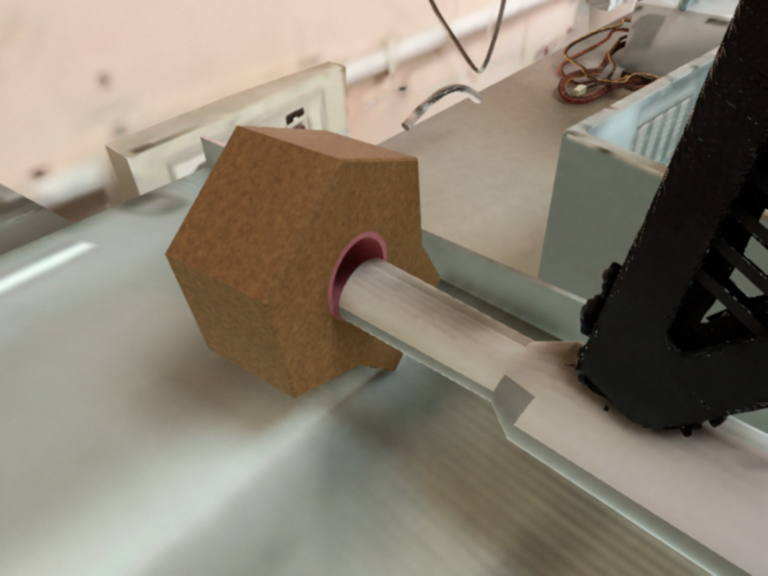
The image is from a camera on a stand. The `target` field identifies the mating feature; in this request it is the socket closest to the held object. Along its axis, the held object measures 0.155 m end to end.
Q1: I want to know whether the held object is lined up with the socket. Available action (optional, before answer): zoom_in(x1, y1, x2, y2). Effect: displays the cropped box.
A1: zoom_in(150, 156, 570, 576)
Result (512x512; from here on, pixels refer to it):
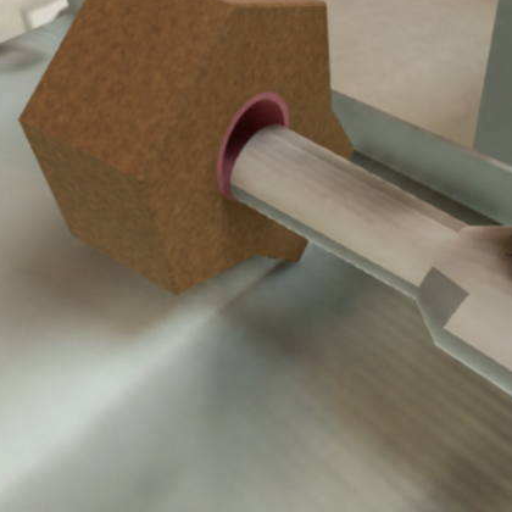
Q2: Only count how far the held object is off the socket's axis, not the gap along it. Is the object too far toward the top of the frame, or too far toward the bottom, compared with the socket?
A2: Too far toward the bottom
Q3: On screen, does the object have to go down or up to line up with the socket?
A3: Up
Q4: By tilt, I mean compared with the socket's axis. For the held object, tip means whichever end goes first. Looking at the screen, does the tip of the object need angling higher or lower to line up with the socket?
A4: Lower
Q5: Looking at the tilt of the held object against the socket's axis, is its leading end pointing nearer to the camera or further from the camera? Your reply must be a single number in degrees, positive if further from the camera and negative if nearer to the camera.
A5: +1
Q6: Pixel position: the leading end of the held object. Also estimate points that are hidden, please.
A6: [259, 161]
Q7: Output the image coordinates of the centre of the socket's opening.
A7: [255, 145]
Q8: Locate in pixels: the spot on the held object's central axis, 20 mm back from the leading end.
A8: [346, 211]
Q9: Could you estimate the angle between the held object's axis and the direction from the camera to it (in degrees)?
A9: 61
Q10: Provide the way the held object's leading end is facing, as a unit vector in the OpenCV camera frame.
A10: [-0.77, -0.43, 0.46]
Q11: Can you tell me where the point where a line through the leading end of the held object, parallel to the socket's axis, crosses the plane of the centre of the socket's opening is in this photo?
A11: [248, 157]
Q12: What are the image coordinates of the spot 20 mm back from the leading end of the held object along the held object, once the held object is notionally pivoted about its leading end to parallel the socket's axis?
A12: [351, 202]
